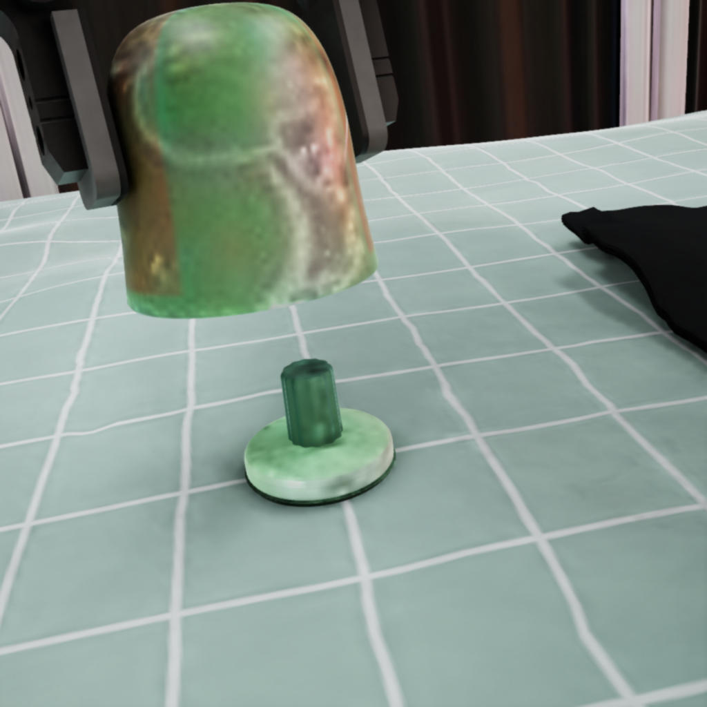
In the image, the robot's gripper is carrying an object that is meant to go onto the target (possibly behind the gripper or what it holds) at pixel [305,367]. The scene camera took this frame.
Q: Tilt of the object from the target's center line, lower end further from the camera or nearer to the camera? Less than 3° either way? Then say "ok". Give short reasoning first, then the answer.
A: If it were straight, the object would be seen about 72° from end-on
It's seen about 78° from end-on
Its back end leans 78 - 72 = 6° further from the camera, so its lower end points nearer to the camera
Answer: nearer
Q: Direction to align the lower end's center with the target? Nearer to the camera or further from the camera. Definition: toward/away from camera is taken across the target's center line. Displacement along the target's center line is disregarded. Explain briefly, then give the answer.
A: Lower end at (254, 283), target at (305, 367)
Gap along the axis ≈ 22.5 mm
Pushed straight on, it lands at (268, 368)
Its miss has a component of 5.3 px further from the camera
Scale that way ≈ 1.6 px/mm
Offset = 5.3 / 1.6 = 3.3 mm
Answer: nearer
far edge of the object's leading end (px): (253, 260)
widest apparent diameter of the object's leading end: 253 px
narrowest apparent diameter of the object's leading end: 54 px
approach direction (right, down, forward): [0.11, 0.91, 0.40]
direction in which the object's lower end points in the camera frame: [0.13, 0.95, 0.30]
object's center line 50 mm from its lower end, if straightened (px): (219, 68)
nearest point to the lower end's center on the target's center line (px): (293, 282)
